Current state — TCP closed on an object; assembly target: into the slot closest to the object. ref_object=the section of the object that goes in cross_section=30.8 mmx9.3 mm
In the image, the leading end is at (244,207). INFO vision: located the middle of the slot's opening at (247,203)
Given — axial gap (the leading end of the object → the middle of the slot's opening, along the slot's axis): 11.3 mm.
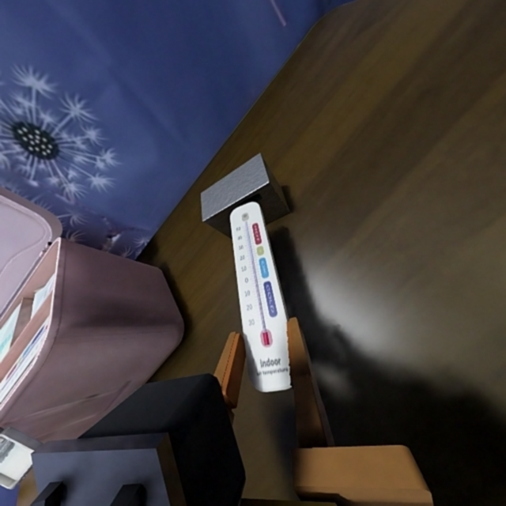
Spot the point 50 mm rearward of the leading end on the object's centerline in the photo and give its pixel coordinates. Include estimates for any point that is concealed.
(252,250)

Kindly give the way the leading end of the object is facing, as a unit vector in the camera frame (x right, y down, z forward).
[-0.15, -0.85, 0.51]

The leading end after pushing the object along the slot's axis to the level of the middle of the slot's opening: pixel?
(243,199)

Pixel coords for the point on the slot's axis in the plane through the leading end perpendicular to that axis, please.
(249,211)

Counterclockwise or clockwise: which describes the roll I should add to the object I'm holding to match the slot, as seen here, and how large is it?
Counterclockwise, 10°.

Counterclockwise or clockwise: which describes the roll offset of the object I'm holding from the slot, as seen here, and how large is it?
Clockwise, 10°.

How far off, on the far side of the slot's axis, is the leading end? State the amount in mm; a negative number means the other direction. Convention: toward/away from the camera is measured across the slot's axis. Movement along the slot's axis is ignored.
-7.0

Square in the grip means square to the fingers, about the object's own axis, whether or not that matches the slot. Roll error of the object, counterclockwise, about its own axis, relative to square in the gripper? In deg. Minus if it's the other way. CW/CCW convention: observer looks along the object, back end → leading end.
-2

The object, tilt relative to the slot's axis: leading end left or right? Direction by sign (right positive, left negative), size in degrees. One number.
1

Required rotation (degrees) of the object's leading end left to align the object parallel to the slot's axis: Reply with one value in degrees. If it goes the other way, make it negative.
1

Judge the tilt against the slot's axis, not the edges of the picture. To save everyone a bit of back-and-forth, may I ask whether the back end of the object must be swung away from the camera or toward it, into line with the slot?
Away

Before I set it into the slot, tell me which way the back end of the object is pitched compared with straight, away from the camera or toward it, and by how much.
Toward the camera by 4°
